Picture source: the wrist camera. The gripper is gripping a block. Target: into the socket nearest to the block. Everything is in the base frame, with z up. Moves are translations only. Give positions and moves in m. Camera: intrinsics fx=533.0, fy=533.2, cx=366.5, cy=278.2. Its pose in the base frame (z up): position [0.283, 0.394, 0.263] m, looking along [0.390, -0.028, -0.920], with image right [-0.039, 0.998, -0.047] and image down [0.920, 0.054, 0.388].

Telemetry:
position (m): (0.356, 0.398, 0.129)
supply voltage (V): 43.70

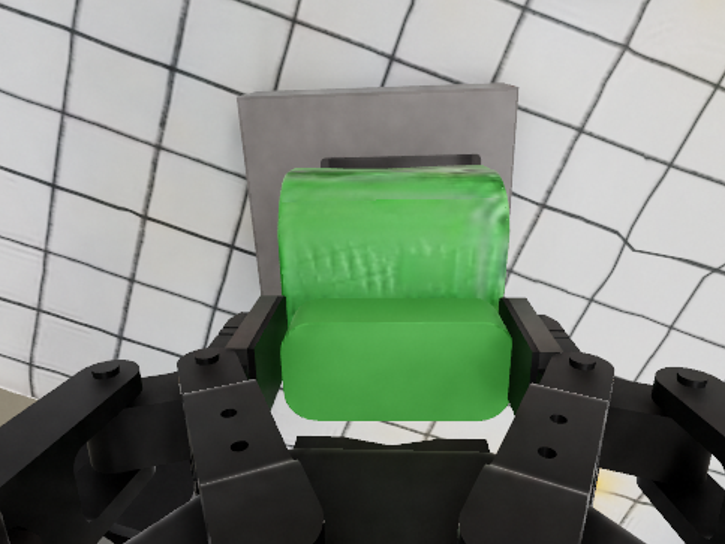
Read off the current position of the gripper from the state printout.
(0.356, 0.398, 0.129)
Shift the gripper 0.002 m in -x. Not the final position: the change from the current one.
(-0.002, 0.000, 0.000)
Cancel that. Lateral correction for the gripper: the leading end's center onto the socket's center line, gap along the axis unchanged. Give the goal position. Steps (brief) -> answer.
Now at (0.356, 0.398, 0.129)
Move by (0.008, 0.005, 0.000)
x: 0.356 + 0.008 = 0.364
y: 0.398 + 0.005 = 0.403
z: 0.129 + 0.000 = 0.129
Answer: (0.364, 0.403, 0.129)
